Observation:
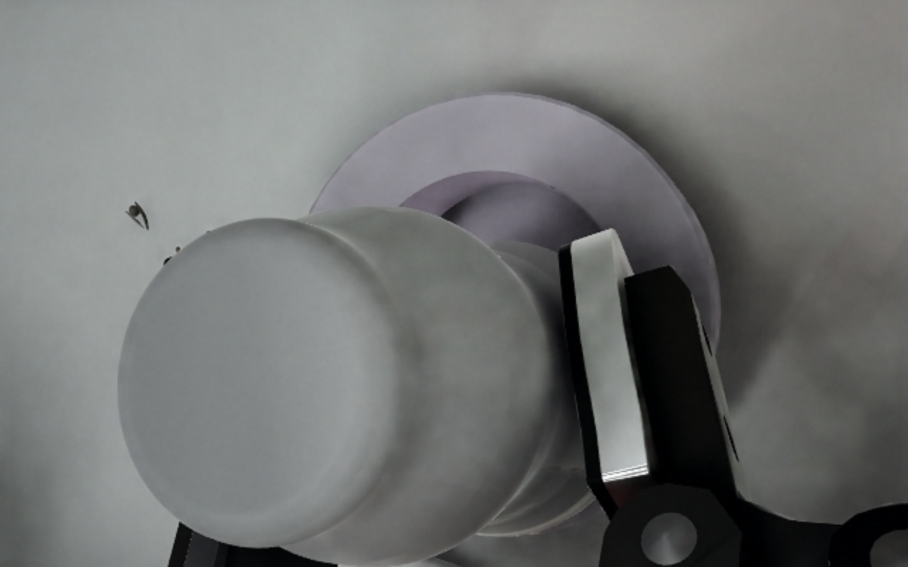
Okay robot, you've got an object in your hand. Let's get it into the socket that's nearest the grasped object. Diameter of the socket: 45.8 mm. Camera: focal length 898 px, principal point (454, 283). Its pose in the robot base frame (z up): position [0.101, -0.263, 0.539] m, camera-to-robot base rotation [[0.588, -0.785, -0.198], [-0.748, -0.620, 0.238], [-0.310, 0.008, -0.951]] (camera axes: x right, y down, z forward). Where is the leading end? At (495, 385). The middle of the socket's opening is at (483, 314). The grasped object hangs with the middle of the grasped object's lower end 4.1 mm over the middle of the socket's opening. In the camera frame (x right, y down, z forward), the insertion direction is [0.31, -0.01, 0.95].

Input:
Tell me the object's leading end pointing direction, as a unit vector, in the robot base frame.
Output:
[-0.07, -0.11, -0.99]
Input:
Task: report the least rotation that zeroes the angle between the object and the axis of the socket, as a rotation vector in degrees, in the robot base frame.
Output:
[6, -4, 0]
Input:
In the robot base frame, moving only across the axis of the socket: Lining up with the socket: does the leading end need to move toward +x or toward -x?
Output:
+x
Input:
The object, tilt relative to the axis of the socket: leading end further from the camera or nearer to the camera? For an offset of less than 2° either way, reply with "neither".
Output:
neither
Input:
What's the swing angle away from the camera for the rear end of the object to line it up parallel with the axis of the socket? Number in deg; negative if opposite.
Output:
-1
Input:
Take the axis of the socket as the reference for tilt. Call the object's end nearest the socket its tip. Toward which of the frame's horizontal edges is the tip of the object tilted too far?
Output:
Toward the bottom edge
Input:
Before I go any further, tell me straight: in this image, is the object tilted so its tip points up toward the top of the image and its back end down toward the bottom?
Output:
No
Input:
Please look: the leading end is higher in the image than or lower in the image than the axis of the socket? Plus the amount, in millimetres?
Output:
lower, 11.2 mm
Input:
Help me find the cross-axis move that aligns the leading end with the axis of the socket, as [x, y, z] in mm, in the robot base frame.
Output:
[6.5, 9.1, 0.0]
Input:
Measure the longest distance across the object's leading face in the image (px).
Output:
293 px
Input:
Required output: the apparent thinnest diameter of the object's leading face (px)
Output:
277 px
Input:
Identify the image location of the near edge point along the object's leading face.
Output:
(637, 346)
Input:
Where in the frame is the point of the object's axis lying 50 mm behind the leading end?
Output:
(345, 381)
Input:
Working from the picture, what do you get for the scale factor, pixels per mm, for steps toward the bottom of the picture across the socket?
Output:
6.3
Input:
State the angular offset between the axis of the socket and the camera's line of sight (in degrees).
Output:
16°
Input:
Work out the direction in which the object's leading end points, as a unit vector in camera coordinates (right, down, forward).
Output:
[0.35, 0.11, 0.93]
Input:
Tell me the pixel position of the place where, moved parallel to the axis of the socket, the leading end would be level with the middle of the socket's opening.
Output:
(502, 382)
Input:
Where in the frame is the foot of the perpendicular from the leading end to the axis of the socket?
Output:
(476, 315)
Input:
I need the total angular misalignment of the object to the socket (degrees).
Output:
7°
